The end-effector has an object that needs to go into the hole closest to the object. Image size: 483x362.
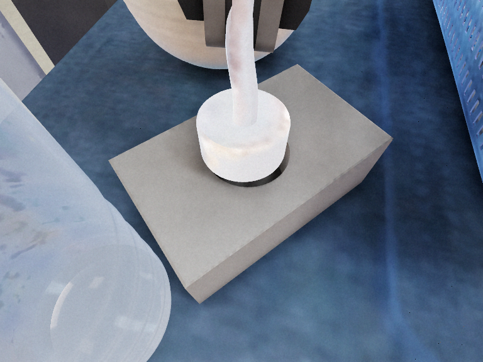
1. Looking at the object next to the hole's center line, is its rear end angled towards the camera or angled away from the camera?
Away
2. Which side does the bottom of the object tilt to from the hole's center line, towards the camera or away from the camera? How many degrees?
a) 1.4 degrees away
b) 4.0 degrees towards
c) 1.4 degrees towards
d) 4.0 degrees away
b
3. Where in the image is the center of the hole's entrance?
[247, 150]
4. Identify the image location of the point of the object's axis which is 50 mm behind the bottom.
[246, 4]
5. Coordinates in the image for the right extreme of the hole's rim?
[289, 151]
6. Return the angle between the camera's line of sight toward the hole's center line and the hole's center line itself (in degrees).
37.0 degrees
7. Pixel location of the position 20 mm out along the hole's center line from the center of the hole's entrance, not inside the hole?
[249, 113]
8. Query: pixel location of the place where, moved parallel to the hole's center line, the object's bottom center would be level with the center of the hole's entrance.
[242, 153]
